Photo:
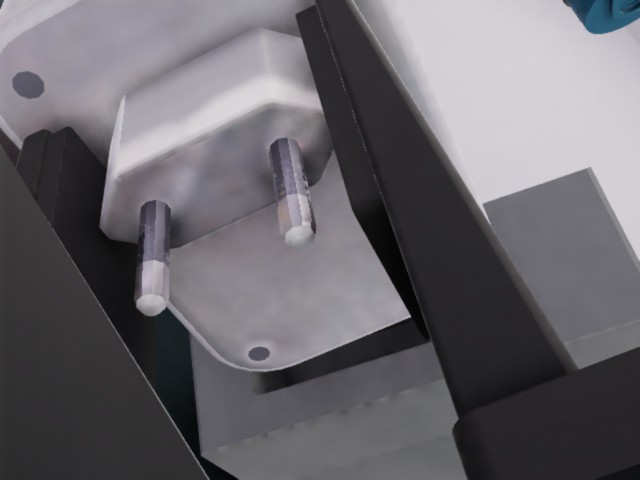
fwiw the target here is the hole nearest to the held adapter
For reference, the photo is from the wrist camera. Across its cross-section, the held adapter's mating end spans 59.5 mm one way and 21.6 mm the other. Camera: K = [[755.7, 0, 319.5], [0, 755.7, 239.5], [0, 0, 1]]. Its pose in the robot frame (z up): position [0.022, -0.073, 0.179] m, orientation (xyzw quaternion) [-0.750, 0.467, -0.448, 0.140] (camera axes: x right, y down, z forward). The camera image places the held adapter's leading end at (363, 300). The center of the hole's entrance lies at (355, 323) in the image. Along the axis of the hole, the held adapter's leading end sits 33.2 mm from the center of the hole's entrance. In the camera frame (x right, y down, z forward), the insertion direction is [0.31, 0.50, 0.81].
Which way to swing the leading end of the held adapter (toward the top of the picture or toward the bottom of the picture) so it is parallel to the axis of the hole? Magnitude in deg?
12° up

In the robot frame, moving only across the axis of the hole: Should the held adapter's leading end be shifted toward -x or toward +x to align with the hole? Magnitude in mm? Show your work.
Move to the right ≈ -10.6 mm, along [0.04, -0.65, 0.76]
Move toward the bottom of the picture ≈ -11.3 mm, along [-0.91, -0.34, -0.24]
x: -10.6 × 0.04 + -11.3 × -0.91 = 9.9 mm
Final answer: 9.9 mm +x

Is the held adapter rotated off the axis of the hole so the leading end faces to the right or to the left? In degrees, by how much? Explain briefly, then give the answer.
Leading end at (363, 300)
50 mm back along its center line: (247, 121)
If it were straight, that would be at (279, 159)
The difference has a component of 38.7 px to the left
At about 5.91 px/mm, that's 38.7 / 5.91 = 6.5 mm
Its rear end leans asin(6.5 / 50) = 7° that way, so its leading end points to the right
Final answer: 7° right

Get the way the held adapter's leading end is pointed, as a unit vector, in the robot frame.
[0.21, -0.82, -0.53]

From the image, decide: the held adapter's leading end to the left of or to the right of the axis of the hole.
Right

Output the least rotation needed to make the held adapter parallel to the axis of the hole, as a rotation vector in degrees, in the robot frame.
[7, -6, 11]

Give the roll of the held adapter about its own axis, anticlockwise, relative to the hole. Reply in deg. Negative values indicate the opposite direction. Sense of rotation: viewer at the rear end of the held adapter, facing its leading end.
+2

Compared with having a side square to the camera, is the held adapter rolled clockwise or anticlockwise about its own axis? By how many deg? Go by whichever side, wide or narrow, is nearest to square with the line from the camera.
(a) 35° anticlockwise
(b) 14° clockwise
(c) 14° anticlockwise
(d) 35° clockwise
b

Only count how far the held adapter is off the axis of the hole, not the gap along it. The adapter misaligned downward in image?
Yes

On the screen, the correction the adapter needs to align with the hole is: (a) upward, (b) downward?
(a) upward

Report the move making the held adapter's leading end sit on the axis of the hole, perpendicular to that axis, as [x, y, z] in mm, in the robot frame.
[9.9, 10.7, -5.4]

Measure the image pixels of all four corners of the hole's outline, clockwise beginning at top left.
(242, 321), (456, 250), (482, 325), (253, 397)

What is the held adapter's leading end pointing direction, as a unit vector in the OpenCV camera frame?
[0.42, 0.65, 0.64]

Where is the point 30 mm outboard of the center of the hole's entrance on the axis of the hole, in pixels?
(319, 268)

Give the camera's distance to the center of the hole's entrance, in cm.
19.5 cm
